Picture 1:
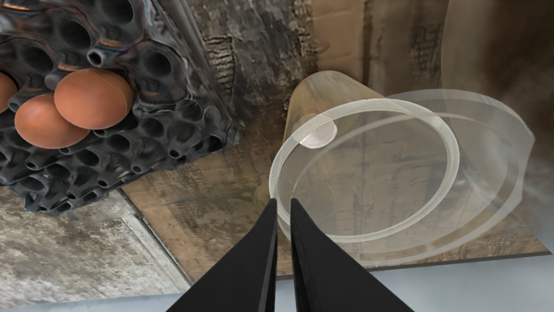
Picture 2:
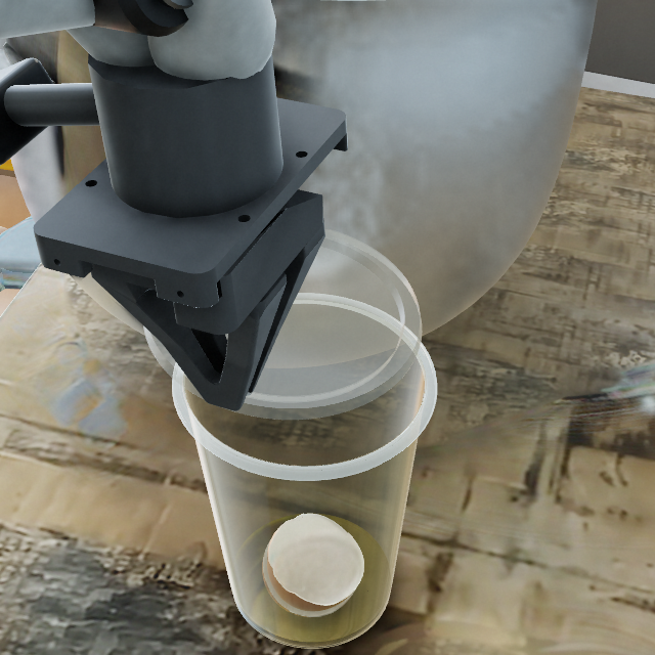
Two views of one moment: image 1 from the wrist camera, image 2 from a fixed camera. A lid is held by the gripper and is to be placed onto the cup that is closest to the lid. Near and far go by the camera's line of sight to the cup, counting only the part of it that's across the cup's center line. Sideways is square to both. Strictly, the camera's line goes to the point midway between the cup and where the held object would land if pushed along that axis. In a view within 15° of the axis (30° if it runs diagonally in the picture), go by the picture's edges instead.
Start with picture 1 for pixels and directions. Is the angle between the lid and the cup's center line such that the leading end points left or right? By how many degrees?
2° right
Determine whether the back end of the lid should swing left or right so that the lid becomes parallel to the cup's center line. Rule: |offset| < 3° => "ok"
ok
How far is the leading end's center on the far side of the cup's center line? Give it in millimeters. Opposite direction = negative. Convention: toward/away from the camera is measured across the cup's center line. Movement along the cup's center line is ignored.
-8.5
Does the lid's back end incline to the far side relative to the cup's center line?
yes
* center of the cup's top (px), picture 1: [360, 188]
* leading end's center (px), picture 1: [389, 200]
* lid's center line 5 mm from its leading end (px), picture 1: [393, 208]
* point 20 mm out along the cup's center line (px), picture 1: [371, 214]
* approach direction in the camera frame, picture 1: [0.01, -0.57, 0.82]
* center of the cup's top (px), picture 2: [304, 375]
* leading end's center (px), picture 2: [283, 317]
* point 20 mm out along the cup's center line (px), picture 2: [305, 339]
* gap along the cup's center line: 22.4 mm
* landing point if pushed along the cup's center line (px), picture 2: [283, 357]
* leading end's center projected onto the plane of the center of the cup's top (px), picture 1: [374, 171]
